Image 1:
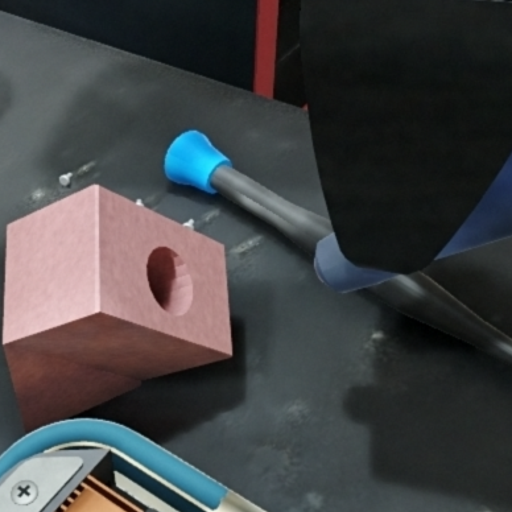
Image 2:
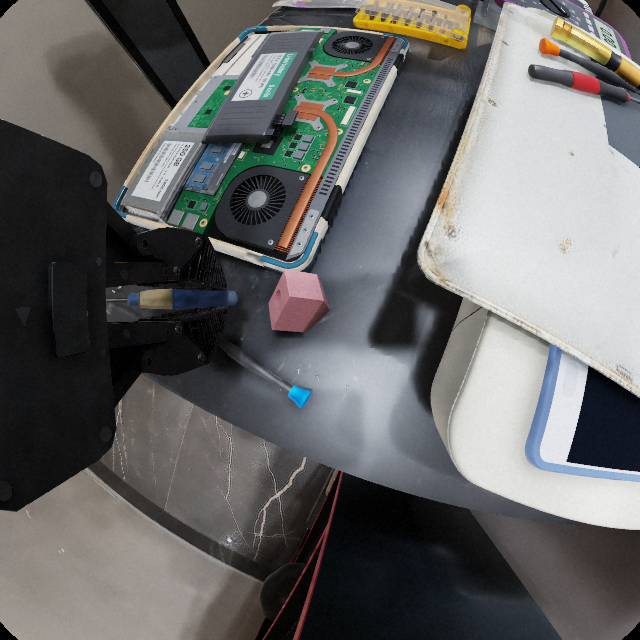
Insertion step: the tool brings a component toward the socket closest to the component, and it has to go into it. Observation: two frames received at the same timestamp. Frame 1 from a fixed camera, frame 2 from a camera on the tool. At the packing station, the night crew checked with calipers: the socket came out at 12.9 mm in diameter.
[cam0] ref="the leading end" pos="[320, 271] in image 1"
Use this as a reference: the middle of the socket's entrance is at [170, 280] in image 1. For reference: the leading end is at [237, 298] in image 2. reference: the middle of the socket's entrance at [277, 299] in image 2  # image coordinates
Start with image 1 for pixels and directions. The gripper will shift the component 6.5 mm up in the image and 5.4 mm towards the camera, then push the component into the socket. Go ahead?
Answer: Not yet. Tilt the component's tail end 5 degrees down in the image and 5 degrees towards the camera, pivoting on its leading end. Then make that move, and slide it straight in.
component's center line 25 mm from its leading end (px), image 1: [465, 210]
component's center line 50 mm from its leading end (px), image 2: [163, 299]
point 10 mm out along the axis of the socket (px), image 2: [263, 297]
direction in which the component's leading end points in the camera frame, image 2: [0.87, -0.03, 0.49]
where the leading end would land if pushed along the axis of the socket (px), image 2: [273, 302]
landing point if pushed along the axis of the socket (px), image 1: [197, 309]

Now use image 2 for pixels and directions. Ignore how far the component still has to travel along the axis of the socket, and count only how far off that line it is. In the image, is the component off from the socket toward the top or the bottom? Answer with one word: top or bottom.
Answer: bottom

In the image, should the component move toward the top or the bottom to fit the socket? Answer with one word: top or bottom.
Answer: top
